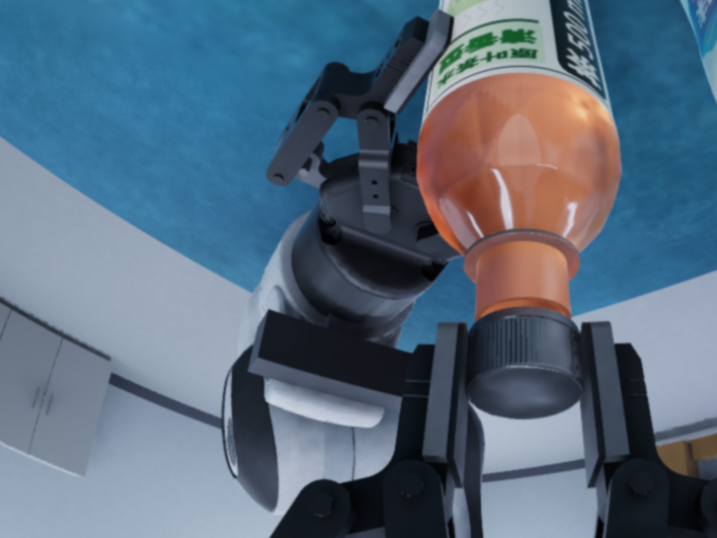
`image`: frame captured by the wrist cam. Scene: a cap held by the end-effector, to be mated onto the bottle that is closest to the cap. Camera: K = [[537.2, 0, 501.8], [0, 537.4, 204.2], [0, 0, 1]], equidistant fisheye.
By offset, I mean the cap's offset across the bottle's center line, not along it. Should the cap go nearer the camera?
Yes

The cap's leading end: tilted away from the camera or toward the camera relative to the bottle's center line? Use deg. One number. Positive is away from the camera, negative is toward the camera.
9.4
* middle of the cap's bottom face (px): (524, 339)
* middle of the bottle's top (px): (523, 320)
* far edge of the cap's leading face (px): (524, 368)
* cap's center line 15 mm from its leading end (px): (524, 388)
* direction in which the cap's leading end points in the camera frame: [0.01, -0.66, 0.75]
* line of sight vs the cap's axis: 56.1°
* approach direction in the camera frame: [0.00, -0.78, 0.63]
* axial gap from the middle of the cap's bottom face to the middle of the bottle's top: 3.1 mm
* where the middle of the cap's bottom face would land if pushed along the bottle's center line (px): (523, 329)
